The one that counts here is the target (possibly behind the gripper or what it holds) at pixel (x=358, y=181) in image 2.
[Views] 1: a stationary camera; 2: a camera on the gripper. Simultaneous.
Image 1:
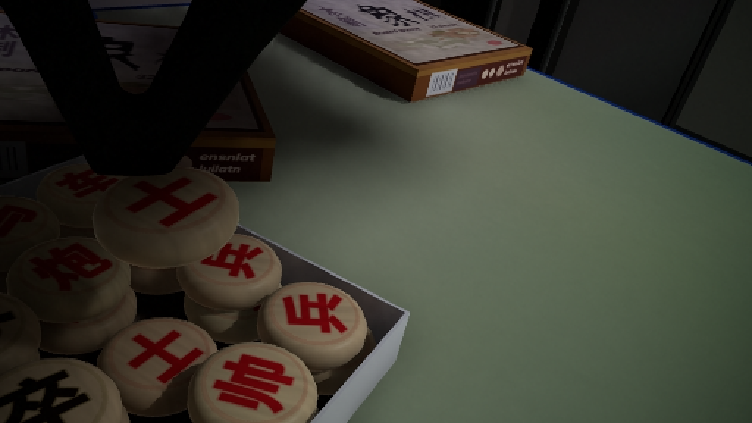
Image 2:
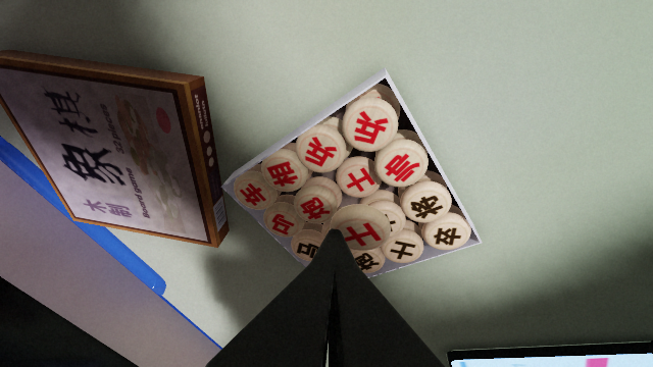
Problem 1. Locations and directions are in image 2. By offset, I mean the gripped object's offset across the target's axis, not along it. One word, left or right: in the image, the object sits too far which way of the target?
right
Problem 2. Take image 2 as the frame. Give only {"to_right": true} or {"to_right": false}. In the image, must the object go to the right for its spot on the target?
{"to_right": false}
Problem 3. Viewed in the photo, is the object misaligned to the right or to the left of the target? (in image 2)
Right
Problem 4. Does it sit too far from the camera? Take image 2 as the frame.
No.
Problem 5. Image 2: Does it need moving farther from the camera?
Yes.
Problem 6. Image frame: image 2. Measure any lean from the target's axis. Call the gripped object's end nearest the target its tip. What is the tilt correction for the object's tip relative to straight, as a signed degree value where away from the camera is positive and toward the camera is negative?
+8°
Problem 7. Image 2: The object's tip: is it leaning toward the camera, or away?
toward
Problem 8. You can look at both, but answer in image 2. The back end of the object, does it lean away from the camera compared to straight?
Yes
